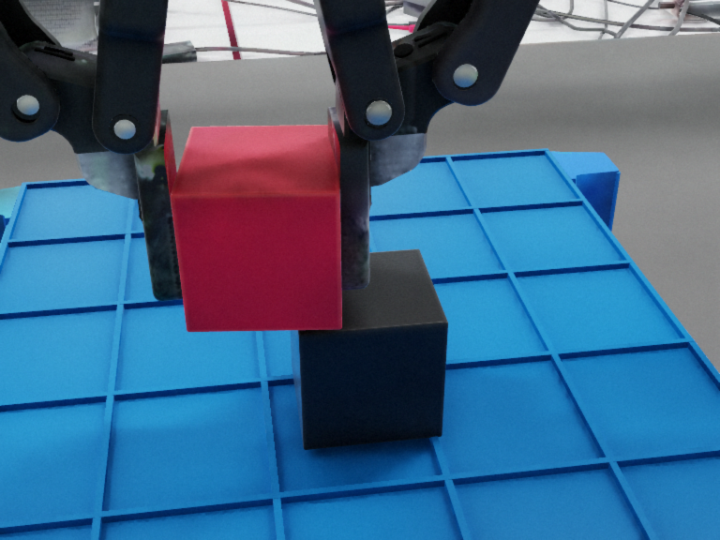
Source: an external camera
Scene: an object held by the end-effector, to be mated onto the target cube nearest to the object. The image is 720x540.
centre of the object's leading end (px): [268, 289]
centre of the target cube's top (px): [363, 288]
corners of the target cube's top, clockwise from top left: [285, 257], [420, 247], [449, 322], [298, 335]
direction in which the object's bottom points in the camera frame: [0.00, 0.85, 0.53]
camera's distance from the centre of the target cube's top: 23.9 cm
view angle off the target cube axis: 58°
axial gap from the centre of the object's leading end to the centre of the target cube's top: 2.6 mm
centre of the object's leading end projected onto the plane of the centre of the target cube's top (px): [269, 298]
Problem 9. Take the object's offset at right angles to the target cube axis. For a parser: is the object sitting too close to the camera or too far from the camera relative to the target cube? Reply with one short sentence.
It is too close to the camera.
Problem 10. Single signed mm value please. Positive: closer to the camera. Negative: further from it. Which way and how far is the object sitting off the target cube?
3.3
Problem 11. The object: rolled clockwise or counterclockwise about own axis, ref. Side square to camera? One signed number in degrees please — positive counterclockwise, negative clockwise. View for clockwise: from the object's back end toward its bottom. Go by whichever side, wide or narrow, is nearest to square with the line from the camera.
-5
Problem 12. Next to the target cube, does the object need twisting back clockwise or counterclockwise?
counterclockwise
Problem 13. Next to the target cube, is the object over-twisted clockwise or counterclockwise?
clockwise
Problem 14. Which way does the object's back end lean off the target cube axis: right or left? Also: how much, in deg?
0°
